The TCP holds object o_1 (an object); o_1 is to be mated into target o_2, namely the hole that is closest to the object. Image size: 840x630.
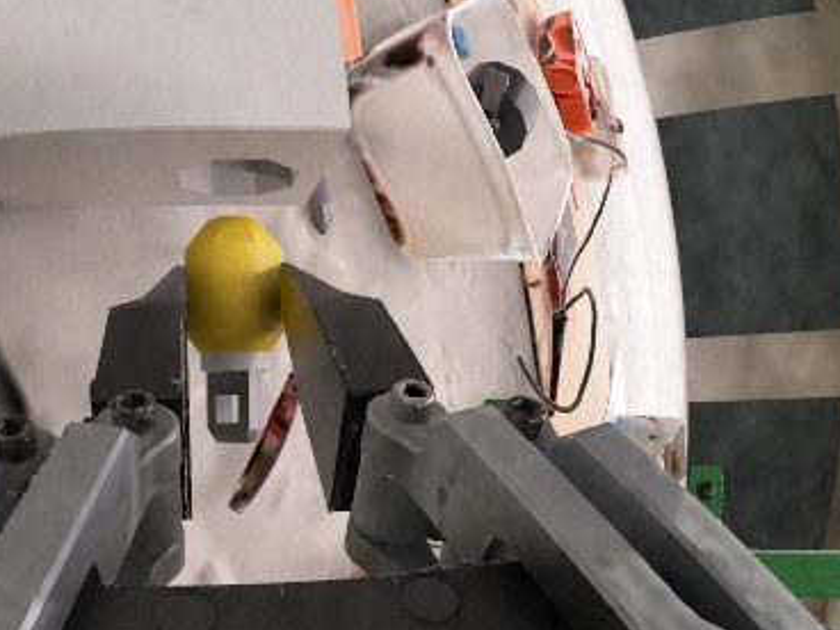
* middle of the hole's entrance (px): (237, 179)
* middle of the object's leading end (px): (231, 221)
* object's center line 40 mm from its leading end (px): (234, 411)
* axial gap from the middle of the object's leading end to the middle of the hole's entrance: 10.0 mm
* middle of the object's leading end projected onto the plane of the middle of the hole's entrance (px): (230, 176)
